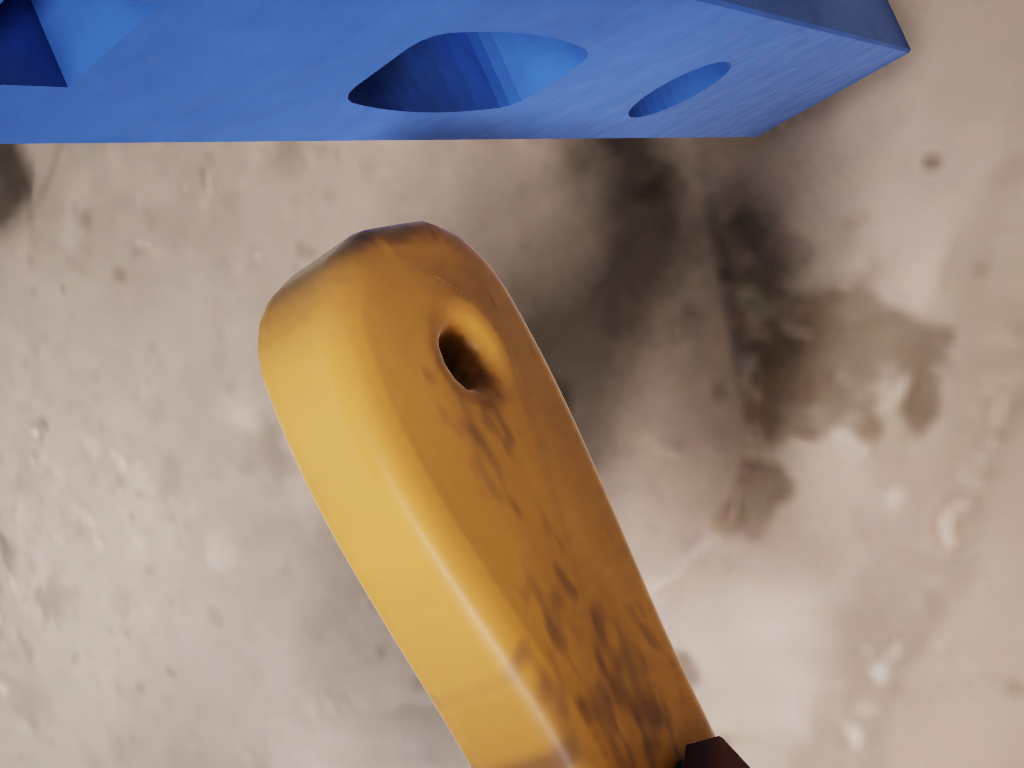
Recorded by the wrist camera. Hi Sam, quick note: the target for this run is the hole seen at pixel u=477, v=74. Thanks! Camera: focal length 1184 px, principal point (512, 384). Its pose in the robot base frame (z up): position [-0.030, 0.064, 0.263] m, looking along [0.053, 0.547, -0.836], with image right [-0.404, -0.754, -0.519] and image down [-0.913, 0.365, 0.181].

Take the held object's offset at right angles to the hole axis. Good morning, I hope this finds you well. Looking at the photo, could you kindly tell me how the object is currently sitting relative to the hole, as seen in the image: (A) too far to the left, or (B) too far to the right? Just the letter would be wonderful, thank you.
A
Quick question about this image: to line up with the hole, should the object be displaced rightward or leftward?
It should be displaced rightward.
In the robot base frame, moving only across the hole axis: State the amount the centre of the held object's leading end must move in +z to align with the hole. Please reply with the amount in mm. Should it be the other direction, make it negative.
-16.7
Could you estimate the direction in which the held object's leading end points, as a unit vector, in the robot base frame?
[1.00, 0.03, 0.03]
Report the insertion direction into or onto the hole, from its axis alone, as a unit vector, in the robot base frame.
[1.00, 0.00, 0.00]
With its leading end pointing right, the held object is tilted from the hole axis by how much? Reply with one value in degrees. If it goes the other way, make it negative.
-3
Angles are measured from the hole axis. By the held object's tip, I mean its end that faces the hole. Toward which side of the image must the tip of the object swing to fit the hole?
Right
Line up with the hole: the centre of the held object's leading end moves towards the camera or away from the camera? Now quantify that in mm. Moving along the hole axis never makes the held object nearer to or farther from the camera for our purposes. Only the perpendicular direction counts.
Away, 5.9 mm
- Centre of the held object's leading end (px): (352, 249)
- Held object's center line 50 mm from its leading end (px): (549, 648)
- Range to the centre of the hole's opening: 14.6 cm
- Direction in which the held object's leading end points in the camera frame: [-0.44, -0.89, 0.05]
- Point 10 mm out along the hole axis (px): (511, 150)
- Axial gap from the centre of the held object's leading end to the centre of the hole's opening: 14.4 mm
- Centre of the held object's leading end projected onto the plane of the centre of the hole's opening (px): (302, 135)
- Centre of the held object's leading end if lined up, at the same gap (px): (526, 184)
